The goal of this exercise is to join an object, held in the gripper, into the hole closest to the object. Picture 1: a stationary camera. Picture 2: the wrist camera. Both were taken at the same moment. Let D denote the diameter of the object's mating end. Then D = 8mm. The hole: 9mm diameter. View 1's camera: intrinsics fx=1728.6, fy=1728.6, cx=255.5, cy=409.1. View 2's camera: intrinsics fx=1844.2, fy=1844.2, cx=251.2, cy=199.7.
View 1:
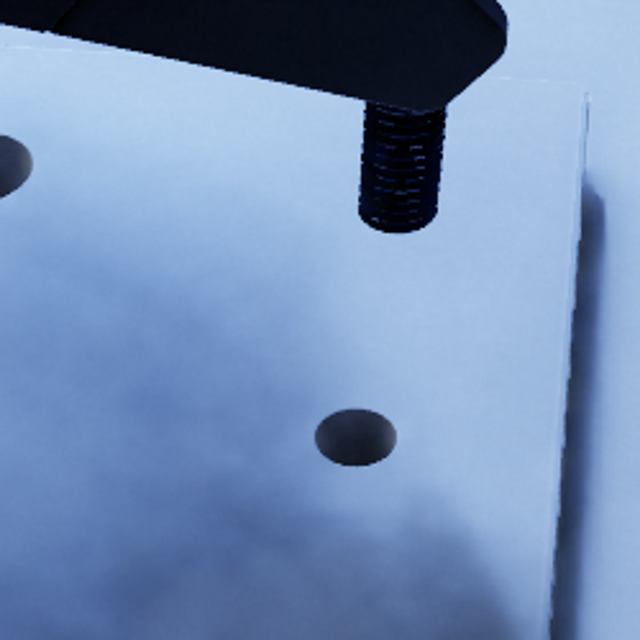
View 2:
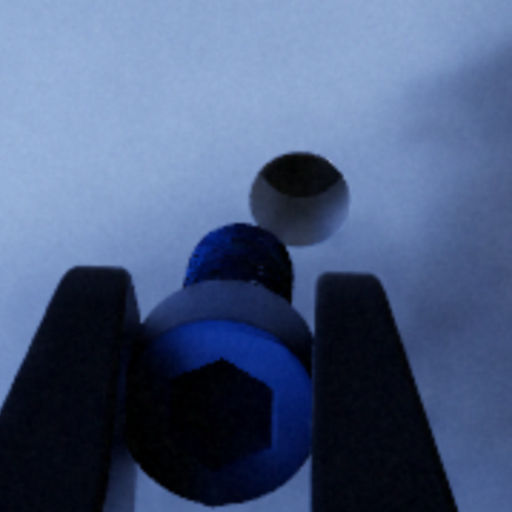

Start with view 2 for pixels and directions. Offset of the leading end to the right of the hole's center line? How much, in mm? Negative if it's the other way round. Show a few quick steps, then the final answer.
Leading end at [240, 271], hole at [300, 200]
Gap along the axis ≈ 28.3 mm
Pushed straight in, it lands at [253, 159]
Its miss has a component of 49.7 px left
Scale that way ≈ 10.97 px/mm
Offset = 49.7 / 10.97 = 4.5 mm
=> -4.5
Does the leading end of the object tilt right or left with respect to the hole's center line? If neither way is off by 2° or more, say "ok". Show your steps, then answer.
Leading end at [240, 271]
20 mm back along its center line: [226, 366]
If it were straight, that would be at [228, 380]
The difference has a component of 3.4 px left
At about 15.14 px/mm, that's 3.4 / 15.14 = 0.2 mm
Its back end leans asin(0.2 / 20) = 1° that way, so its leading end points right
=> ok
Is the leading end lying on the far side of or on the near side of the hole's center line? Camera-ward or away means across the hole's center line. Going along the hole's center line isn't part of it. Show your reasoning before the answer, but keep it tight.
View 2: leading end at [240, 271], hole at [300, 200]
View 1: leading end at [397, 211], hole at [356, 436]
Let g be the gap along the axis, d the offset away from view 2's camera, and s the offset to the right in view 2
s ≈ -4.5 mm
In view 2 it looks 5.6 mm out along the axis: 0.32 g + 0.95 d + 0.04 s = 5.6
In view 1 it looks 22.9 mm out along the axis: 0.71 g + 0.1 d - 0.7 s = 22.9
Solving: g = 28.3 mm, d = -3.4 mm
=> Near side
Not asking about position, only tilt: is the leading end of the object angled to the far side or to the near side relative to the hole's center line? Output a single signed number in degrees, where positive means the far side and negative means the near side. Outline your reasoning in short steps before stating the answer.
If it were straight, the object would be seen about 21° from end-on
It's seen about 18° from end-on
Its back end leans 21 - 18 = 3° to the near side, so its leading end points to the far side
=> 3
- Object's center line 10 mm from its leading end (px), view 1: [404, 129]
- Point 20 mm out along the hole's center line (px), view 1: [356, 299]
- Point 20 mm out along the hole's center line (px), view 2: [297, 279]
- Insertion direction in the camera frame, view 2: [0.03, -0.32, 0.95]
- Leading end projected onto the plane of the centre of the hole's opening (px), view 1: [393, 412]
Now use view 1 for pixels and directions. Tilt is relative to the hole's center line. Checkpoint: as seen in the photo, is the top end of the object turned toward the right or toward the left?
right
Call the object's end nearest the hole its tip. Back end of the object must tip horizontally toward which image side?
Left
